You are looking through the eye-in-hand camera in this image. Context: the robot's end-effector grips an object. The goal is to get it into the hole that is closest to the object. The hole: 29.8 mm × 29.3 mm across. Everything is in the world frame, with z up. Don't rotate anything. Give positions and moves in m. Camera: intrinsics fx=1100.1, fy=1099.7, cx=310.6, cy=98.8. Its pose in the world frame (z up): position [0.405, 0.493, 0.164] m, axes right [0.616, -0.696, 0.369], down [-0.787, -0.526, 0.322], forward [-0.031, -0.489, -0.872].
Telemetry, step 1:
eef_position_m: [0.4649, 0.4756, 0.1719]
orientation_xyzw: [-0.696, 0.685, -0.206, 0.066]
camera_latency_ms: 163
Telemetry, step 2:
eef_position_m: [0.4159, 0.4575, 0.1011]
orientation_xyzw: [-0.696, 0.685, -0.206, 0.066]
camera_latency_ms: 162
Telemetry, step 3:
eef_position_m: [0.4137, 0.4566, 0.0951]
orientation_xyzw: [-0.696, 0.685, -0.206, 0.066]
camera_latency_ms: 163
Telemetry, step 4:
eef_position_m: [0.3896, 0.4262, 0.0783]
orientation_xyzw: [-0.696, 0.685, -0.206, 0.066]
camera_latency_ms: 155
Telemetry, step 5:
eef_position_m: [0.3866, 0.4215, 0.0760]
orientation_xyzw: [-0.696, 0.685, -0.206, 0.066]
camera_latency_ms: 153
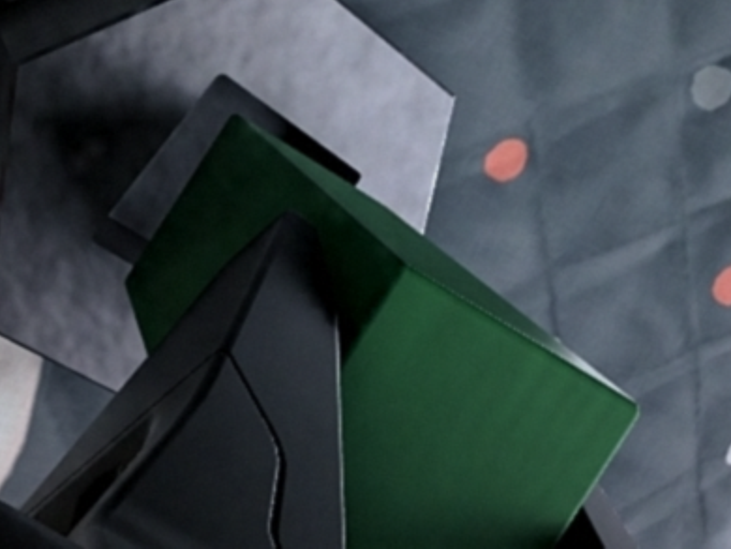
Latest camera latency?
153 ms
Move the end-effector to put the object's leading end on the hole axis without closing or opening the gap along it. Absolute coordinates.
[0.3879, 0.4250, 0.0760]
